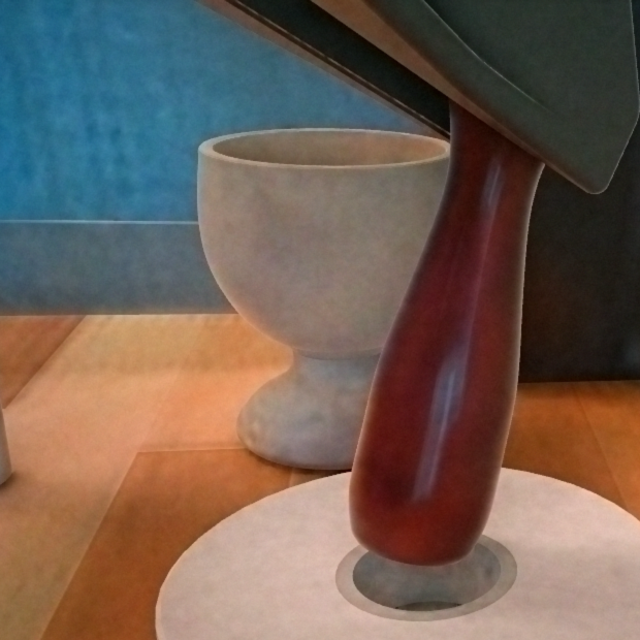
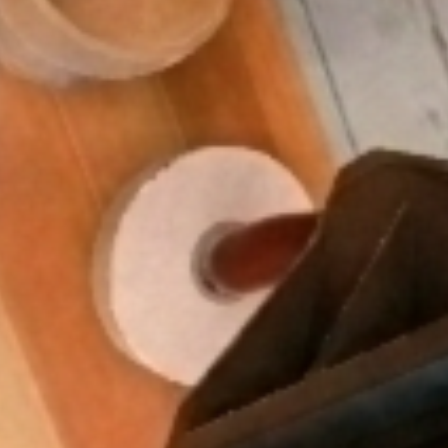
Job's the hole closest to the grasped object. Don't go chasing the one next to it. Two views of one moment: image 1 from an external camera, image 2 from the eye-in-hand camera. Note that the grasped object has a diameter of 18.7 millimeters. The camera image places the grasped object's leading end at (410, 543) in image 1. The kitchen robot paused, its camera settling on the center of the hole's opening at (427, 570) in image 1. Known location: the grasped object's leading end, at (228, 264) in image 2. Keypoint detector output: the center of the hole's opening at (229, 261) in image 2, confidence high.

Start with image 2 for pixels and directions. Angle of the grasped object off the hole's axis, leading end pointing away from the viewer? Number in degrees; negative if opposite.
-6
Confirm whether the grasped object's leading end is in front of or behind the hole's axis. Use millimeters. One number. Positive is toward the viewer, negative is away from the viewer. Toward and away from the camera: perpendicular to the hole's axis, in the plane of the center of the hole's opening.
+2.0
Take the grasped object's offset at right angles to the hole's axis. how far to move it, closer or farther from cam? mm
farther, 2.0 mm
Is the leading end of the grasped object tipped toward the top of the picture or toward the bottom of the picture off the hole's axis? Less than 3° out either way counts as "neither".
Down
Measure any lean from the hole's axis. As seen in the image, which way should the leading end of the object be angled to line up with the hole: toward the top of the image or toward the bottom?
top
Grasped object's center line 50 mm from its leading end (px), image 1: (494, 166)
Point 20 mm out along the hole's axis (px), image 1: (425, 431)
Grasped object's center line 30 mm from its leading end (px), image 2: (300, 242)
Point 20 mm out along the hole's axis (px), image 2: (265, 266)
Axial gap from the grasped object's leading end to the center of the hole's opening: 3.9 mm
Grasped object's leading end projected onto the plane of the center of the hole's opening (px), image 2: (222, 263)
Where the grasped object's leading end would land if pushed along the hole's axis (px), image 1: (411, 569)
